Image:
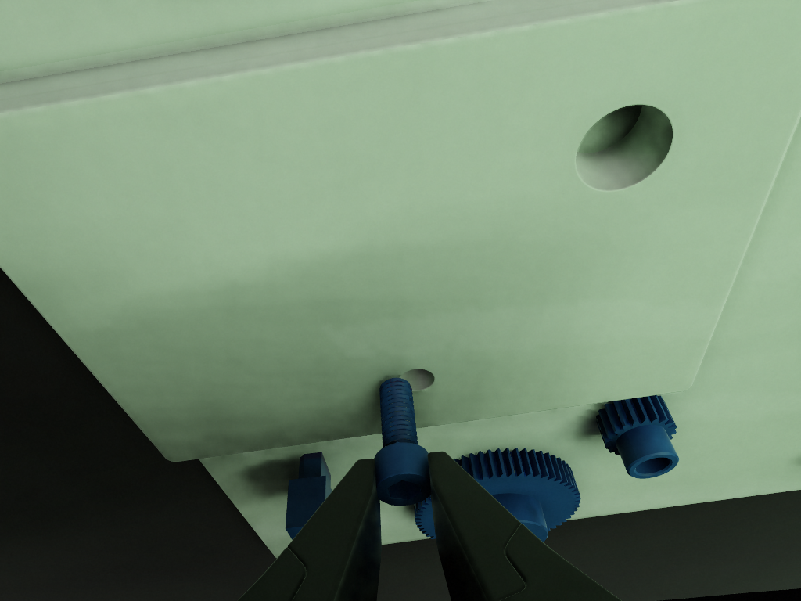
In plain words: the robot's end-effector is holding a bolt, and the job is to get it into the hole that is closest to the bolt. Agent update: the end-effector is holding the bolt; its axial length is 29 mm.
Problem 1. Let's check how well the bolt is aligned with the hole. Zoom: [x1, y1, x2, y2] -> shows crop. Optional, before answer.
[270, 330, 480, 540]
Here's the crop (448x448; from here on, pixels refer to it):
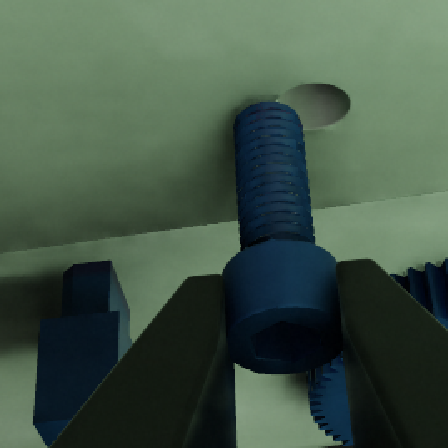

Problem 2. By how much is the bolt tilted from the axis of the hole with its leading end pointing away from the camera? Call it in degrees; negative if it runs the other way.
5

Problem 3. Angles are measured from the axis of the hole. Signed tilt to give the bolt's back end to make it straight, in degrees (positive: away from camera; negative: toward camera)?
+5°

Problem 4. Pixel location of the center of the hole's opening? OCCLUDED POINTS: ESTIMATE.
[312, 107]

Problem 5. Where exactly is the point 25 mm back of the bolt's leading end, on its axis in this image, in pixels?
[284, 311]

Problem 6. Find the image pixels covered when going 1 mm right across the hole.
8.3

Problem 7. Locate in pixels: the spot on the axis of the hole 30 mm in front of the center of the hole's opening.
[340, 345]

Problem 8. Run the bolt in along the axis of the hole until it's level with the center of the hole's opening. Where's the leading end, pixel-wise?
[266, 110]

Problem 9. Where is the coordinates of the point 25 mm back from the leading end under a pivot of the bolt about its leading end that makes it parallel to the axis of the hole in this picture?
[284, 322]
